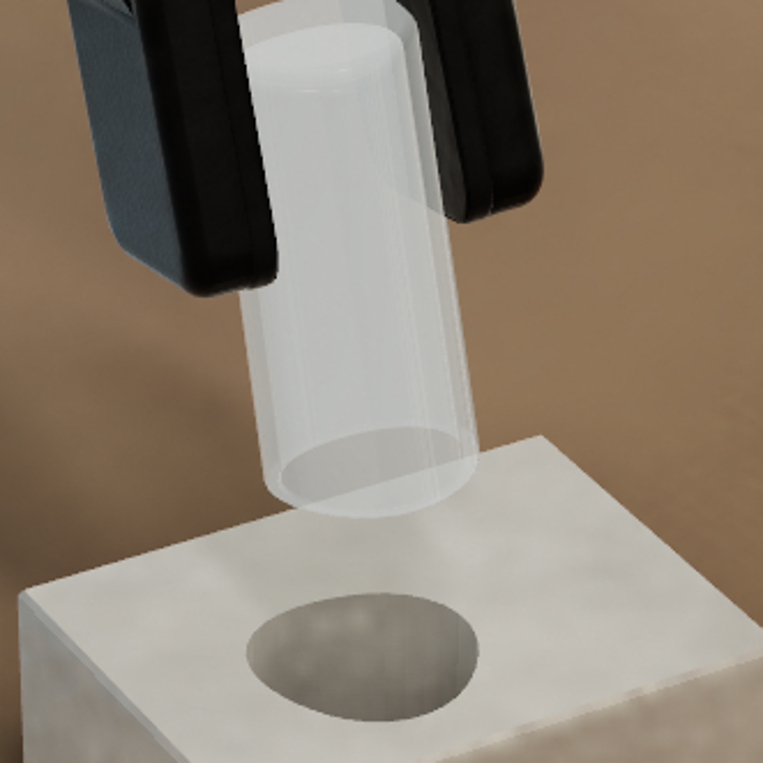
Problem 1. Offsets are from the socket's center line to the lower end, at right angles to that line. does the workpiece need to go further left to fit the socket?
yes
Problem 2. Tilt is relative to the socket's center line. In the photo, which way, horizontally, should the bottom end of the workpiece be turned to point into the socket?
Left
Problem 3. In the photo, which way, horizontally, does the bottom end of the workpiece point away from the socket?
Right
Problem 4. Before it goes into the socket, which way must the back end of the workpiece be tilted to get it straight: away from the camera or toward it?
The back end must be tilted 6° toward the camera.
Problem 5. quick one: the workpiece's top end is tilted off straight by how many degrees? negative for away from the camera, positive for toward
-6°
